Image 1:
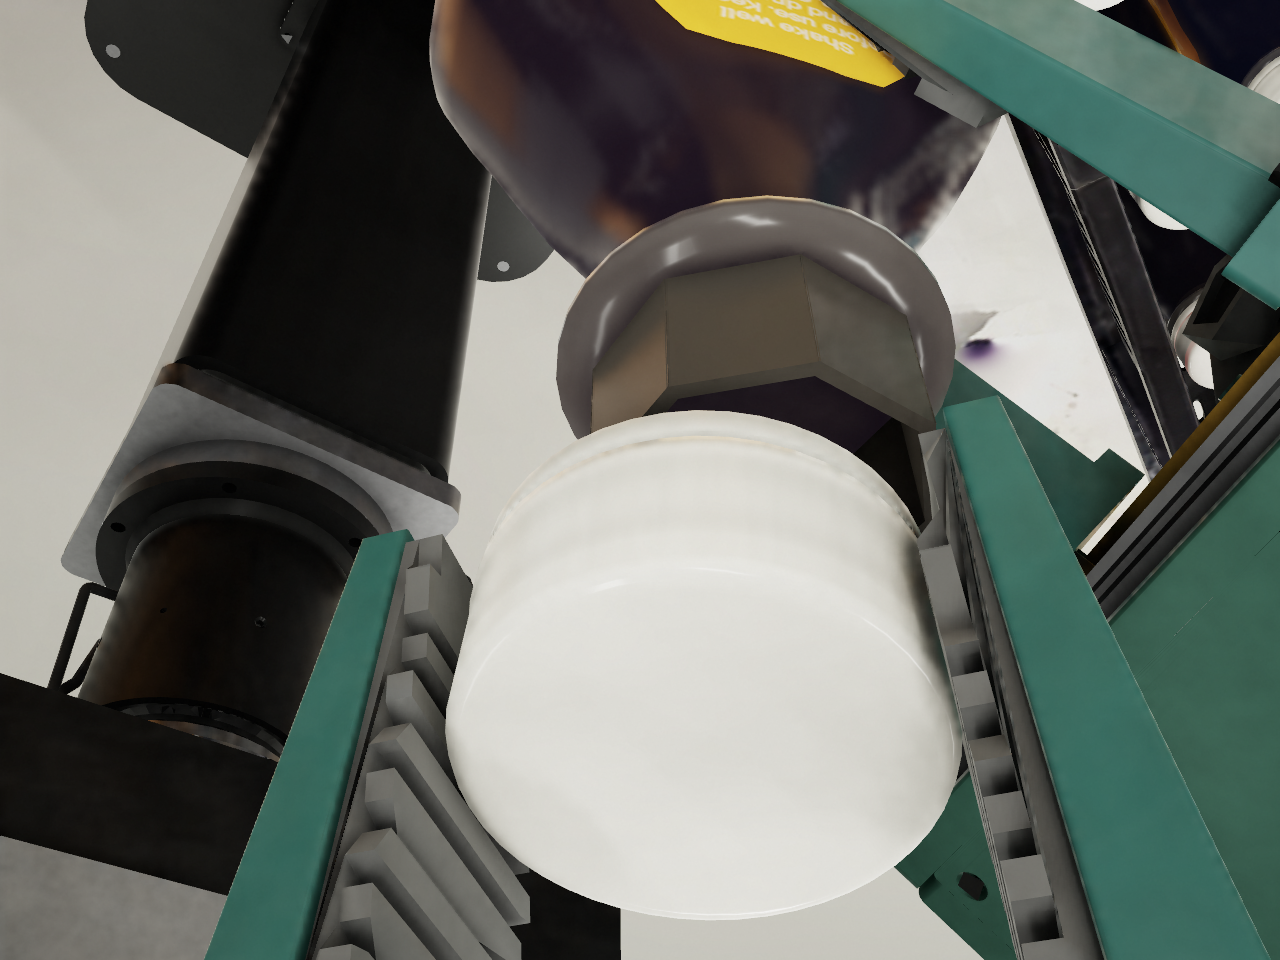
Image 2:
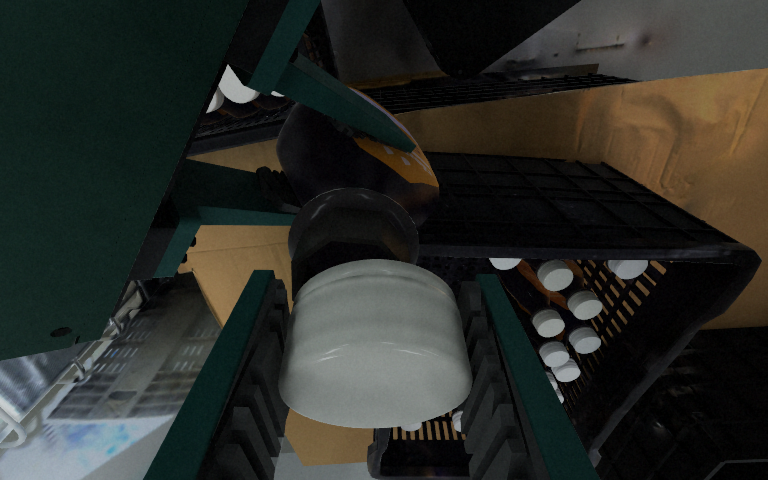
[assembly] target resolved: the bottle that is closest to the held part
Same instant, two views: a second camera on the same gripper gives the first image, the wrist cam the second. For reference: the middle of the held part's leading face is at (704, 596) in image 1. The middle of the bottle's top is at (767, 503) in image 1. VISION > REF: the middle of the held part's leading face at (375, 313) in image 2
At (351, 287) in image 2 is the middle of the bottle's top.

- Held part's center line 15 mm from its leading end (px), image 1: (700, 730)
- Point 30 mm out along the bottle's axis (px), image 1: (807, 813)
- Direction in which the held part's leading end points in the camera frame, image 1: [0.06, -0.57, 0.82]
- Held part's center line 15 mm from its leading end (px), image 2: (376, 377)
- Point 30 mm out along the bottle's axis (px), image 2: (338, 399)
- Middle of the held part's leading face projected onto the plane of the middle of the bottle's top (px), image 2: (375, 288)
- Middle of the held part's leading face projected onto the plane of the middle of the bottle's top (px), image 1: (698, 518)
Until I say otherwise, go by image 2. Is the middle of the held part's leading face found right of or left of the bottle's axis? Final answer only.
Right
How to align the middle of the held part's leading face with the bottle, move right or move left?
Left
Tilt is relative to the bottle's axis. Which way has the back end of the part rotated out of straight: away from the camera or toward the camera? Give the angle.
Away from the camera, 11°
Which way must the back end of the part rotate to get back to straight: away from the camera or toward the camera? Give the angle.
Toward the camera, 11°
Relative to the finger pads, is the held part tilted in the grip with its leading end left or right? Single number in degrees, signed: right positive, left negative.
-1
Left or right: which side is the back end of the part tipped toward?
Right
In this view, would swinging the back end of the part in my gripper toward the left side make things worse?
No
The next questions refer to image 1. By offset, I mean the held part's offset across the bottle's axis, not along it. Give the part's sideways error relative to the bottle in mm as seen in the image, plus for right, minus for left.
-6.1 mm
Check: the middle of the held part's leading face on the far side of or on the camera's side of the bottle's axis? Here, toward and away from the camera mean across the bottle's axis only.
Far side
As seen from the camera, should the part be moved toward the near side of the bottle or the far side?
near
